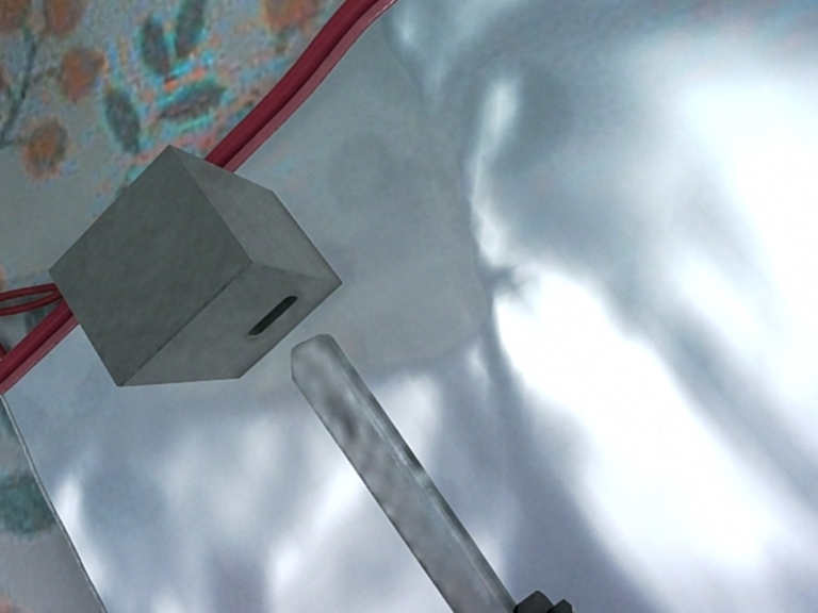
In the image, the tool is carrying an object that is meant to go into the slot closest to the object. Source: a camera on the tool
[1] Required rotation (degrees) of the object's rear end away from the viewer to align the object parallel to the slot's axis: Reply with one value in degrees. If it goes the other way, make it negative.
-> -2
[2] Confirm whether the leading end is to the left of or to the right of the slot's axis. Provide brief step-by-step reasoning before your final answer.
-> Leading end at [300, 342], slot at [272, 315]
Gap along the axis ≈ 9.9 mm
Pushed straight in, it lands at [280, 313]
Its miss has a component of 7.3 px to the right
Scale that way ≈ 3.78 px/mm
Offset = 7.3 / 3.78 = 1.9 mm
Answer: right
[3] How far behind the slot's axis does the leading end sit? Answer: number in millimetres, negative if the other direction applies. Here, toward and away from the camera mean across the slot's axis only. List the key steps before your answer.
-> Leading end at [300, 342], slot at [272, 315]
Gap along the axis ≈ 9.9 mm
Pushed straight in, it lands at [280, 313]
Its miss has a component of 2.3 px away from the viewer
Scale that way ≈ 1.33 px/mm
Offset = 2.3 / 1.33 = 1.7 mm
Answer: 1.7
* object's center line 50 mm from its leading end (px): [411, 500]
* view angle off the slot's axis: 69°
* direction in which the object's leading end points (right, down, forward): [-0.59, -0.78, 0.23]
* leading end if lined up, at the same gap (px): [293, 344]
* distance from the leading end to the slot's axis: 2.6 mm
